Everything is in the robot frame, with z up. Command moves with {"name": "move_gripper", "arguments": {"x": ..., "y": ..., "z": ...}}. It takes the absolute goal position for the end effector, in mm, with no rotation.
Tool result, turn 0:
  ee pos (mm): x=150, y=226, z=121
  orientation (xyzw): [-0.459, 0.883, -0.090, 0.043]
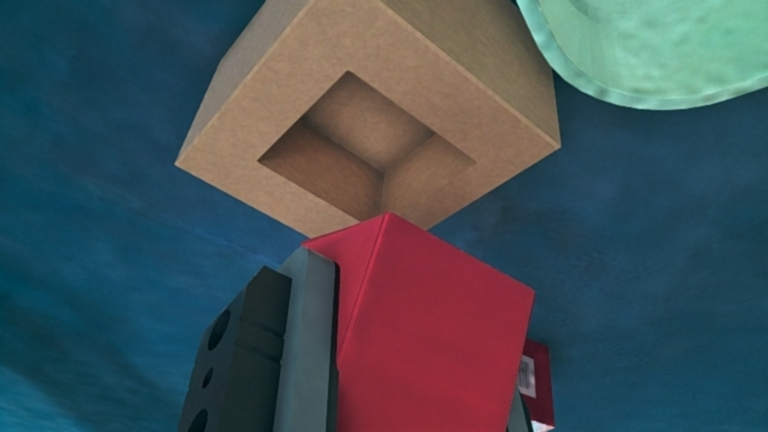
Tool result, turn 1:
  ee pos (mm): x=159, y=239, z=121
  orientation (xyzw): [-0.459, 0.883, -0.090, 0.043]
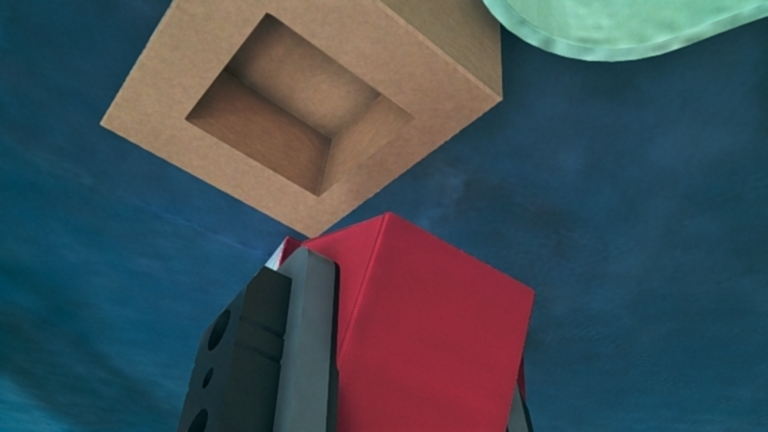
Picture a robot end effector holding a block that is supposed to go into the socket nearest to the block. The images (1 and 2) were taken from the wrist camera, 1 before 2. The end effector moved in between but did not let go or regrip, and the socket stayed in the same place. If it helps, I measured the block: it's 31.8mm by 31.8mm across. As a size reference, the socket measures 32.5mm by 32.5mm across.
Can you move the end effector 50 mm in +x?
{"name": "move_gripper", "arguments": {"x": 209, "y": 239, "z": 121}}
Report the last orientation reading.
[-0.459, 0.883, -0.090, 0.043]
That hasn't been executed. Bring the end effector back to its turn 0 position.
{"name": "move_gripper", "arguments": {"x": 150, "y": 226, "z": 121}}
